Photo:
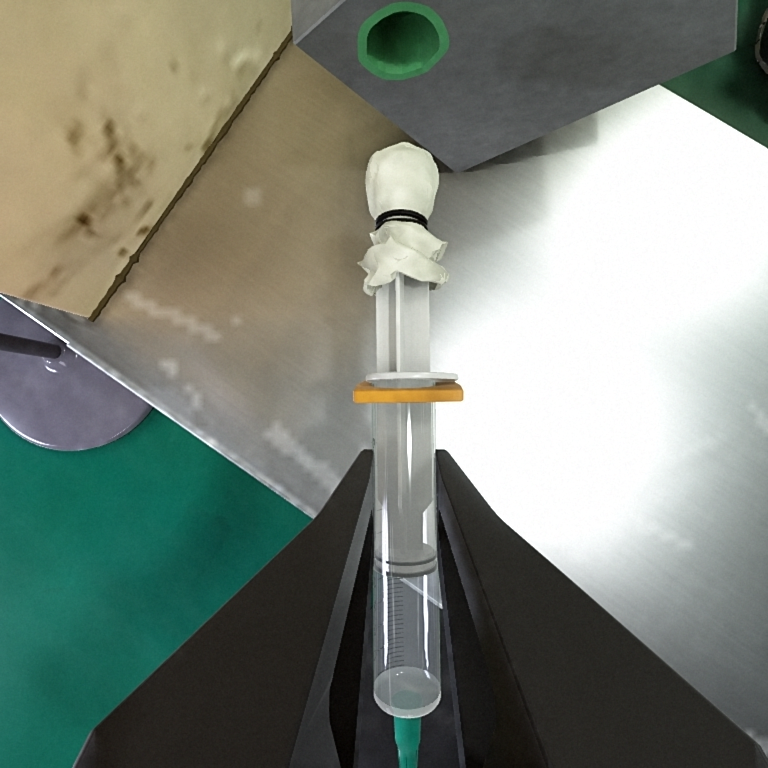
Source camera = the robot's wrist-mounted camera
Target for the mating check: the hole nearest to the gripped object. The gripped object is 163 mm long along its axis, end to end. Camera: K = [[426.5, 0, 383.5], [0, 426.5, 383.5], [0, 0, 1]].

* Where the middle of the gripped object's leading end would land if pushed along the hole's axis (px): (394, 37)
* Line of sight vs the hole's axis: 49°
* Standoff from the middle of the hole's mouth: 32.2 mm
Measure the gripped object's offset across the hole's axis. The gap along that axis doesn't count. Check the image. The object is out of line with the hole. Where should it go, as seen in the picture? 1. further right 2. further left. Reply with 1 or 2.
1
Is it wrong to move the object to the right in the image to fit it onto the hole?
No
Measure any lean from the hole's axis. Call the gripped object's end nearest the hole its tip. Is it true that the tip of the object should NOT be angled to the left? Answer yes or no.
no
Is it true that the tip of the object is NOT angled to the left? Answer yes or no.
yes
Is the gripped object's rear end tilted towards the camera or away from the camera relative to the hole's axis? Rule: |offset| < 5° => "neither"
neither
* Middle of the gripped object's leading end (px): (402, 153)
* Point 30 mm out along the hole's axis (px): (409, 151)
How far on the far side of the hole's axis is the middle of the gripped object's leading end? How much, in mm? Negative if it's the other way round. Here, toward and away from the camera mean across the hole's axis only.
-2.8
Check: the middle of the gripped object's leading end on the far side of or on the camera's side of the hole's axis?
Camera's side
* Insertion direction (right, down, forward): [-0.06, -1.00, 0.06]
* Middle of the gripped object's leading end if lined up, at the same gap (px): (410, 158)
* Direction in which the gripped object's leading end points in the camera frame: [-0.01, -1.00, 0.07]
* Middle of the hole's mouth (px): (402, 45)
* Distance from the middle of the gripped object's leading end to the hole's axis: 3.5 mm
